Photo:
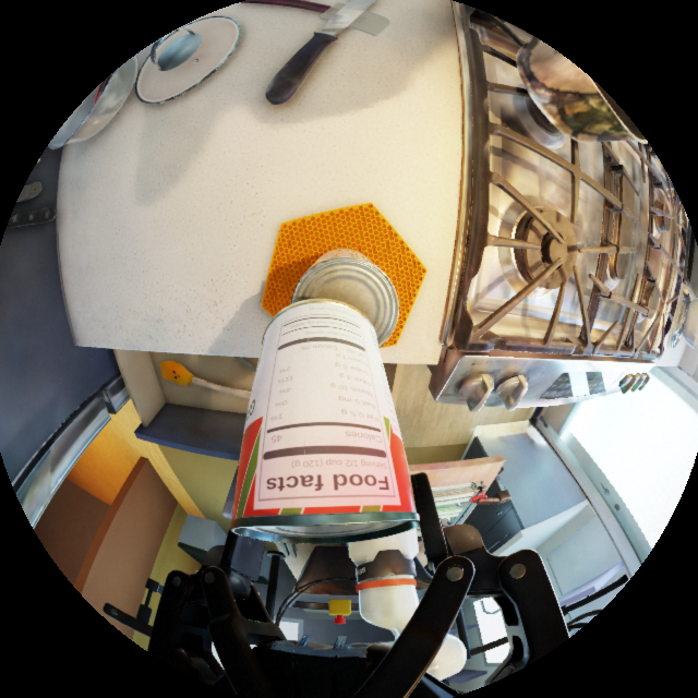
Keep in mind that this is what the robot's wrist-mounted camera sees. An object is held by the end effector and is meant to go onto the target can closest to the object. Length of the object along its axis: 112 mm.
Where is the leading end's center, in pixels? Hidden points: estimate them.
(319, 348)
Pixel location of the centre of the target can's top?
(345, 312)
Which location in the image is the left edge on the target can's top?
(289, 308)
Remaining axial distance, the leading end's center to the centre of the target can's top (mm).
12.9 mm
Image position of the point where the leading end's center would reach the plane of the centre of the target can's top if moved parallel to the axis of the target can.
(321, 340)
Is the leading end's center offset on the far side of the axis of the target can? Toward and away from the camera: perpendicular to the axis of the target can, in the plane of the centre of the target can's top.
yes
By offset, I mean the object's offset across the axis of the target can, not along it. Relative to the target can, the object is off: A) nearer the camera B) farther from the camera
B
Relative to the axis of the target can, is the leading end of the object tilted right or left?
left
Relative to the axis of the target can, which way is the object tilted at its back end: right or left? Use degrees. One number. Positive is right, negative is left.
5
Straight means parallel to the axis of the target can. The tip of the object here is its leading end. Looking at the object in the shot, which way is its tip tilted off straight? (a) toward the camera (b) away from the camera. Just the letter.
a
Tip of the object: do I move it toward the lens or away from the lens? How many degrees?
Away from the lens, 15°
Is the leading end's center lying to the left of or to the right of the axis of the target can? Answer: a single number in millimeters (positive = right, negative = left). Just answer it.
-14.5
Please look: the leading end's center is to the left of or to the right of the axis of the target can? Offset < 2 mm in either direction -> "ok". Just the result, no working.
left
